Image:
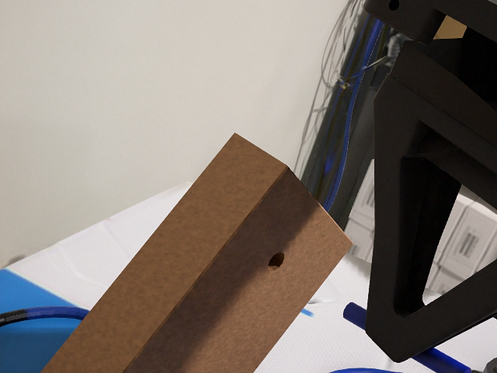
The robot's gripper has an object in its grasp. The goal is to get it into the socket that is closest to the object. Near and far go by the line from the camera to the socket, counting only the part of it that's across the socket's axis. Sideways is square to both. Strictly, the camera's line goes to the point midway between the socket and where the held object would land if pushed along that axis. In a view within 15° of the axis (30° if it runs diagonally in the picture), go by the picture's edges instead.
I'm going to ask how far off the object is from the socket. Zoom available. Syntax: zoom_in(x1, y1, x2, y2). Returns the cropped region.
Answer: zoom_in(240, 220, 390, 370)
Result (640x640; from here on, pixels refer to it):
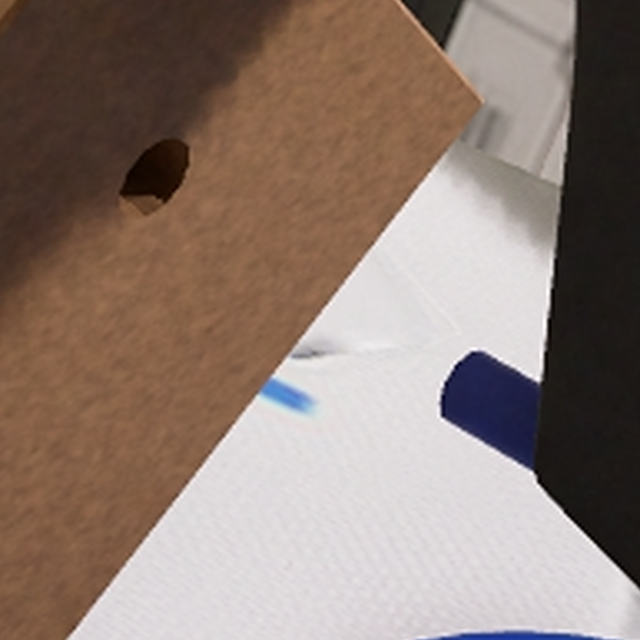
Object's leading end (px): (464, 386)
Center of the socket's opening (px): (154, 178)
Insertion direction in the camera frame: [-0.64, -0.45, 0.62]
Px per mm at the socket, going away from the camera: 6.4
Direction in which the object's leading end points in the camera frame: [-0.68, -0.32, 0.66]
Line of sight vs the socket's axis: 58 degrees
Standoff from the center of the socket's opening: 33.3 mm
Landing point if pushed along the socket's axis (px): (170, 159)
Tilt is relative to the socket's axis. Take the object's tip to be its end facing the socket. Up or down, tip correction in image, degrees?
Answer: Up 7°
